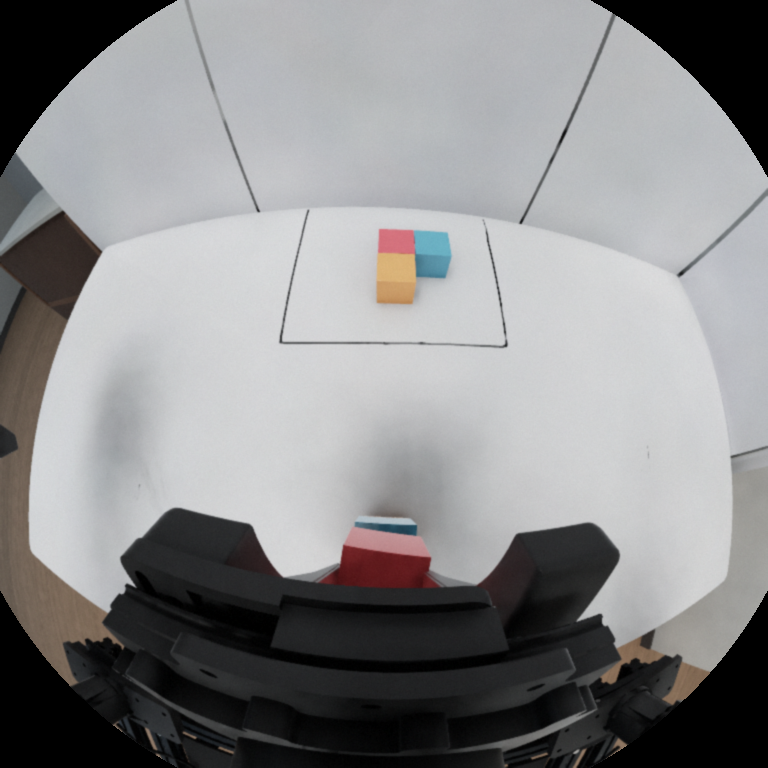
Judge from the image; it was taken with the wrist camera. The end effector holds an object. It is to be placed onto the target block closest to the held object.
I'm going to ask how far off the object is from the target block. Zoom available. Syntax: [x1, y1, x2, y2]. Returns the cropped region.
[300, 480, 450, 630]
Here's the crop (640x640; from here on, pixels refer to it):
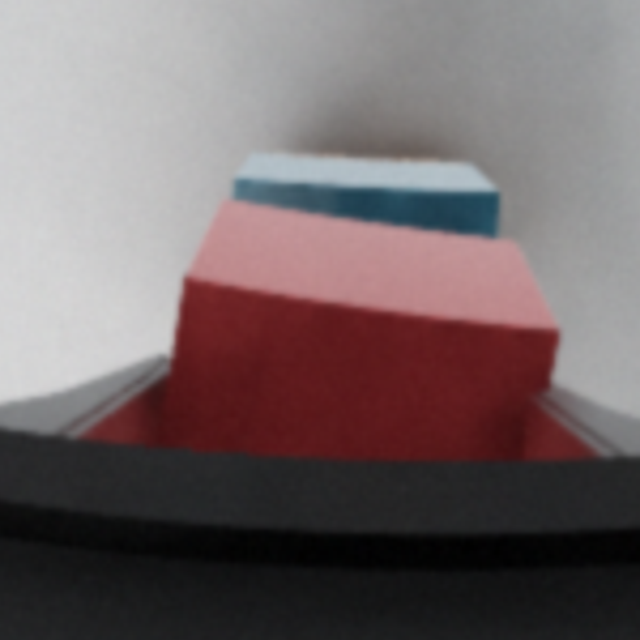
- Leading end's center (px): (346, 355)
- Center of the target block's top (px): (359, 313)
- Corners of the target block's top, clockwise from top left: (231, 177), (501, 190), (485, 438), (217, 425)
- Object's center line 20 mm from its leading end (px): (344, 408)
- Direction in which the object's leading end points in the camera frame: [0.00, 0.25, 0.97]
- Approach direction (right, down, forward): [-0.02, 0.33, 0.94]

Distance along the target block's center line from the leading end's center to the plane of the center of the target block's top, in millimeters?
Hard to tell from nearly end-on: probably 0 to 21 mm. A side view would help.
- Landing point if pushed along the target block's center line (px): (345, 325)
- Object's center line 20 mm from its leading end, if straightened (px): (347, 395)

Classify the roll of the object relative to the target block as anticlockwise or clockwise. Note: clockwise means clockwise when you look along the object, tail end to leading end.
Clockwise

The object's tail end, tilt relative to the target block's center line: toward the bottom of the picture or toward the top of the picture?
Down

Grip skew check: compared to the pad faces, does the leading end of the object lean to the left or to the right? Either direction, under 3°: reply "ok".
ok

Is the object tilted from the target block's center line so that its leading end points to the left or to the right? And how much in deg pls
1° right

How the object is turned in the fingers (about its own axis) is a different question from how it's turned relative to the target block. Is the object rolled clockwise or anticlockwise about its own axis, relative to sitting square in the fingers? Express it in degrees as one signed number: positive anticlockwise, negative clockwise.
-7

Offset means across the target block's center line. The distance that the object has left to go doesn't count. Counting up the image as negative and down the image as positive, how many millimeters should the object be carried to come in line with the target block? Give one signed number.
-2 mm

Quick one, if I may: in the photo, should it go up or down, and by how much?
Up, 2 mm
